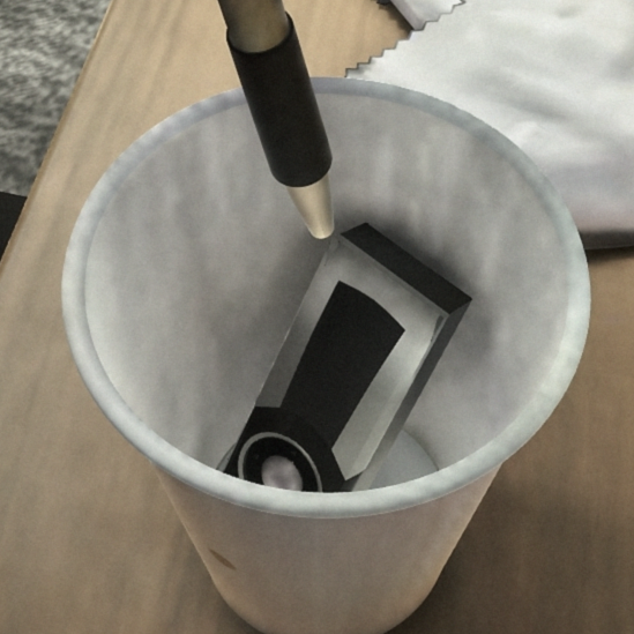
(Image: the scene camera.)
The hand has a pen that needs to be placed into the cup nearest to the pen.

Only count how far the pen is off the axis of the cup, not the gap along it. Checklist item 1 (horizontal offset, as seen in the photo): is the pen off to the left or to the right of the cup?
Left
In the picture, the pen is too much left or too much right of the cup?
Too much left
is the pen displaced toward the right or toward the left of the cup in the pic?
toward the left
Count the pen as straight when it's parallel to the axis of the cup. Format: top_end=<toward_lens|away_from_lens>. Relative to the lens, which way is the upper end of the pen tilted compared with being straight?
top_end=toward_lens
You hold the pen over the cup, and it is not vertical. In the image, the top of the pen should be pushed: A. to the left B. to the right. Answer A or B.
B
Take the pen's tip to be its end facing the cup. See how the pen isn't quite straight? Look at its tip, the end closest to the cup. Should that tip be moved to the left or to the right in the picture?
Left
